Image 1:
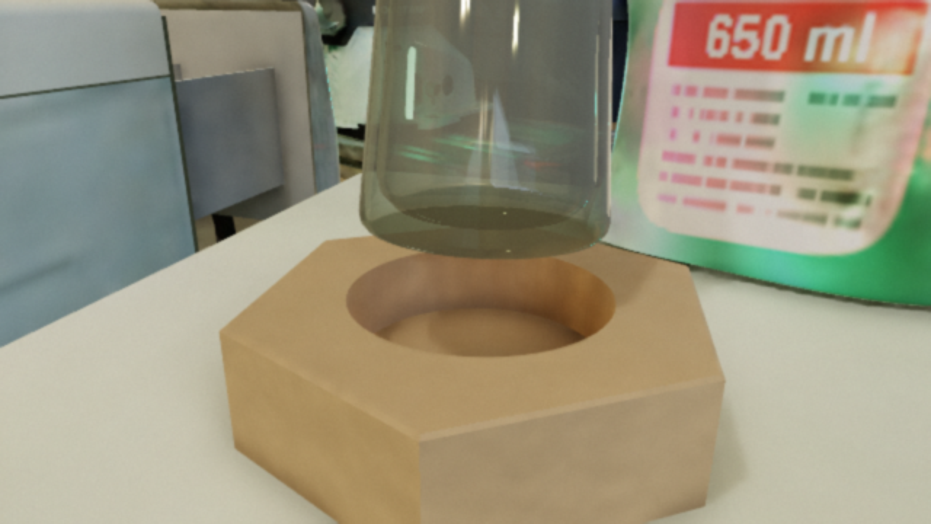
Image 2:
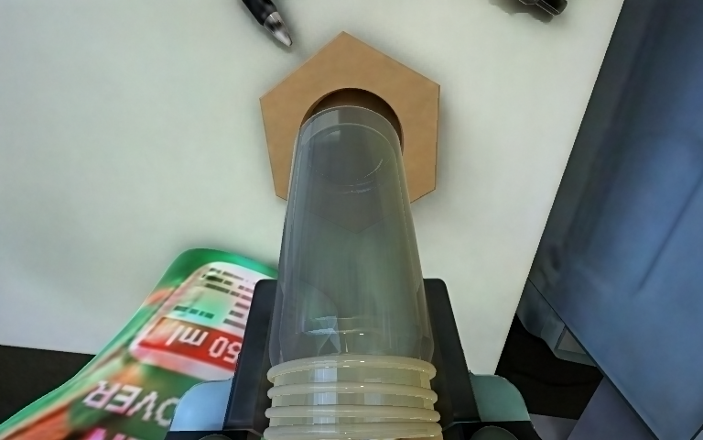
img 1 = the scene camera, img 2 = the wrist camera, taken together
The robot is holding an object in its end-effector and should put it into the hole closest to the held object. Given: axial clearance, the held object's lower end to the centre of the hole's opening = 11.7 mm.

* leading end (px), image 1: (483, 236)
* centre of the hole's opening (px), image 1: (480, 292)
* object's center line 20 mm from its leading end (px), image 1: (487, 137)
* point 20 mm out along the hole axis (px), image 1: (482, 193)
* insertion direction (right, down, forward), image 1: [-0.01, 0.93, 0.36]
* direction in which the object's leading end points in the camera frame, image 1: [-0.05, 0.98, -0.20]
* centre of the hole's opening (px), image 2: (350, 145)
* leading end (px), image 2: (347, 148)
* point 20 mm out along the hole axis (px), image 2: (346, 153)
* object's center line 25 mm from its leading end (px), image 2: (348, 190)
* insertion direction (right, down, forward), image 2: [0.08, -0.39, 0.92]
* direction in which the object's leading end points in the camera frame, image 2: [-0.02, -0.82, 0.58]
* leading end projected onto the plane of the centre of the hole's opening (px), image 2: (349, 144)
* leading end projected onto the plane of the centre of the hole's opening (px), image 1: (482, 293)

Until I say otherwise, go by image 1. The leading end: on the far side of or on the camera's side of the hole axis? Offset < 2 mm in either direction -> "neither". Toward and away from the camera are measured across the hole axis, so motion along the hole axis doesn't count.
neither

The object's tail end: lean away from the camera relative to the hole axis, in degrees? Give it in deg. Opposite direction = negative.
+32

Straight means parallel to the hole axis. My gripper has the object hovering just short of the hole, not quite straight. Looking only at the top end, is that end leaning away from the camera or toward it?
Away from the camera.

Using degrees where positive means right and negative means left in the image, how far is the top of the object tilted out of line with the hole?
2°

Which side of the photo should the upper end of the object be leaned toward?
The left.

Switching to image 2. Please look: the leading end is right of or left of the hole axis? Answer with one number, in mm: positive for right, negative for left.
0
